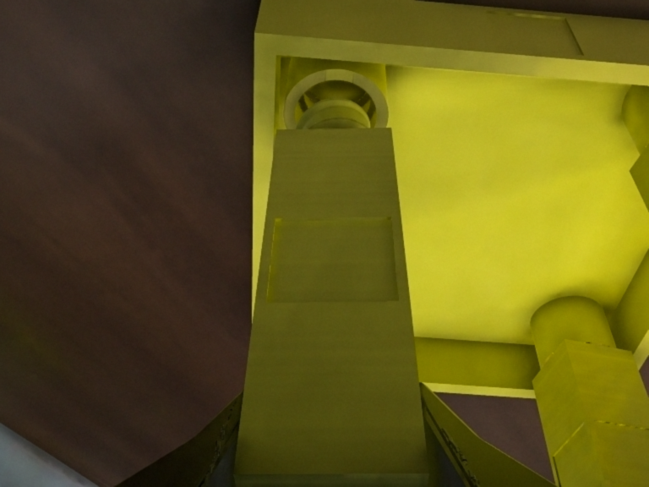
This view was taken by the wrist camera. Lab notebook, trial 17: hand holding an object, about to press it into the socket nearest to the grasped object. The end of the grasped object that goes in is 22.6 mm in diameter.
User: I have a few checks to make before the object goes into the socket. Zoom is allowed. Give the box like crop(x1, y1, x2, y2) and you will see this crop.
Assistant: crop(200, 30, 570, 400)
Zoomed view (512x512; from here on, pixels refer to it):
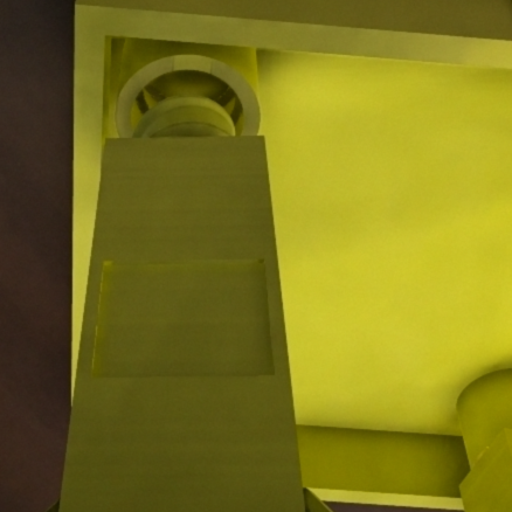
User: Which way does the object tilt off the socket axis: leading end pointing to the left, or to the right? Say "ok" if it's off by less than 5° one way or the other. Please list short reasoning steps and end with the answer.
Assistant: Leading end at (187, 133)
50 mm back along its center line: (186, 282)
If it were straight, that would be at (183, 290)
The difference has a component of 3.4 px to the right
At about 5.62 px/mm, that's 3.4 / 5.62 = 0.6 mm
Its back end leans asin(0.6 / 50) = 1° that way, so its leading end points to the left
=> ok
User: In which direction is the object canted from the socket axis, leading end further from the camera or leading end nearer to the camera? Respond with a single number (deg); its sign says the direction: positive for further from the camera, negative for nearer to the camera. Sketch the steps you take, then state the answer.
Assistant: If it were straight, the object would be seen about 34° from end-on
It's seen about 31° from end-on
Its back end leans 34 - 31 = 3° nearer to the camera, so its leading end points further from the camera
=> 3
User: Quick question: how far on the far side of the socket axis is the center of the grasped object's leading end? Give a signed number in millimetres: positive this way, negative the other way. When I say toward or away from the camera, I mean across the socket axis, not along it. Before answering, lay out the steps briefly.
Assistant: Leading end at (187, 133), socket at (187, 119)
Gap along the axis ≈ 4.7 mm
Pushed straight in, it lands at (187, 121)
Its miss has a component of 1.7 px further from the camera
Scale that way ≈ 3.88 px/mm
Offset = 1.7 / 3.88 = 0.4 mm
=> 0.4
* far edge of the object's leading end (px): (186, 173)
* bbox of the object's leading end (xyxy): [140, 91, 235, 173]
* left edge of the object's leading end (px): (139, 132)
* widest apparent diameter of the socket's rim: 113 px
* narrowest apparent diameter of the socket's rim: 96 px
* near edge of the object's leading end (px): (188, 90)
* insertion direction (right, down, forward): [0.03, -0.68, 0.73]
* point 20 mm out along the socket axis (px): (185, 173)
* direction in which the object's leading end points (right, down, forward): [0.01, -0.65, 0.76]
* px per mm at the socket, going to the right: 4.6
